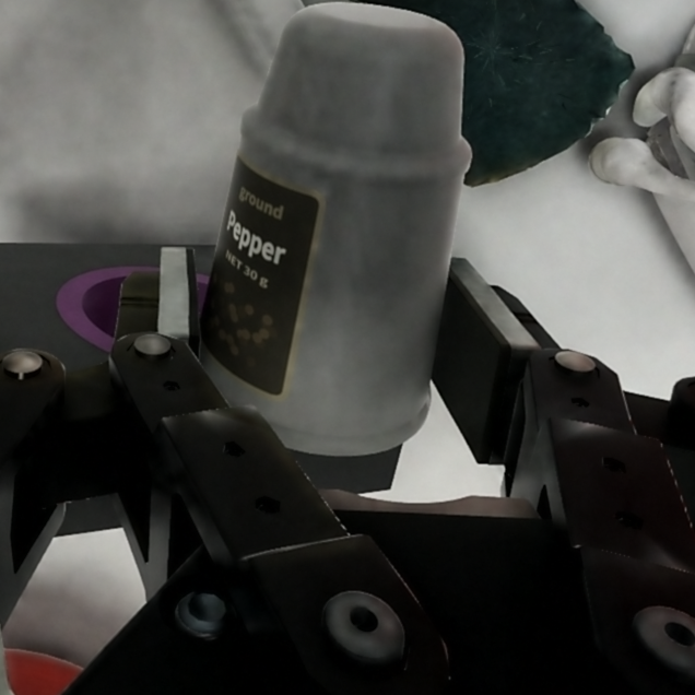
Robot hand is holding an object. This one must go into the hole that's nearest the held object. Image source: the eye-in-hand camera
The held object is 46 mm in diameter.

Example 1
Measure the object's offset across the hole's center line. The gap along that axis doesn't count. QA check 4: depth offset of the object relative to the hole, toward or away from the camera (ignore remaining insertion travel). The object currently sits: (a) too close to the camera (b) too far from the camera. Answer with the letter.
a
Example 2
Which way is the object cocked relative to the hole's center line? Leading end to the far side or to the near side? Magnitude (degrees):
far side, 8°
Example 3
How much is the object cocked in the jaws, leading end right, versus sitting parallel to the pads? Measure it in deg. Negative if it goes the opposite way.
-3
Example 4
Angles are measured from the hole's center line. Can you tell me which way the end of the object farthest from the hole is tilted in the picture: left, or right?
Left
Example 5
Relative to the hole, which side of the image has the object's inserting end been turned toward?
Right
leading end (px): (306, 376)
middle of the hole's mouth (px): (181, 314)
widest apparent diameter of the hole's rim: 203 px
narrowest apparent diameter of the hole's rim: 80 px
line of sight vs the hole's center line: 67°
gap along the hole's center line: 5.7 mm
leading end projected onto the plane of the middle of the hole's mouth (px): (300, 402)
